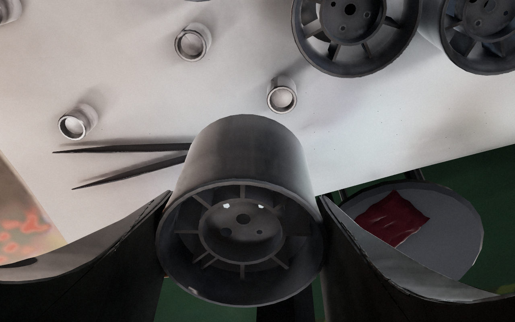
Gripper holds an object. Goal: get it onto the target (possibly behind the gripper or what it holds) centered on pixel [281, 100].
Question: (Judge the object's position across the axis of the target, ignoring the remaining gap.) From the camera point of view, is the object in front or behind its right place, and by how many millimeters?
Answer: Behind, 4.8 mm
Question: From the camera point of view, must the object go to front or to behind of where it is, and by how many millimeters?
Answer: To front, 4.8 mm
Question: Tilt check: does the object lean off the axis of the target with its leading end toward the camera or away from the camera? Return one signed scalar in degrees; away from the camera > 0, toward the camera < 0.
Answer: -1
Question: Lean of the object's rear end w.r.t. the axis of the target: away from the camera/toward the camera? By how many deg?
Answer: Away, 1°
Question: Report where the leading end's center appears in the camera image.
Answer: (246, 168)
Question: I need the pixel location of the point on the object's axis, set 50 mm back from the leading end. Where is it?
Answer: (241, 251)
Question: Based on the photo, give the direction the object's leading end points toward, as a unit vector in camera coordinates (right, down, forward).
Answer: [0.01, -0.52, 0.85]
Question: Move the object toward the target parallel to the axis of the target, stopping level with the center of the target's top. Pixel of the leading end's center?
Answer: (254, 106)
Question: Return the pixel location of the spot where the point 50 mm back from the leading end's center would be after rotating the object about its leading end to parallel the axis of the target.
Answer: (236, 249)
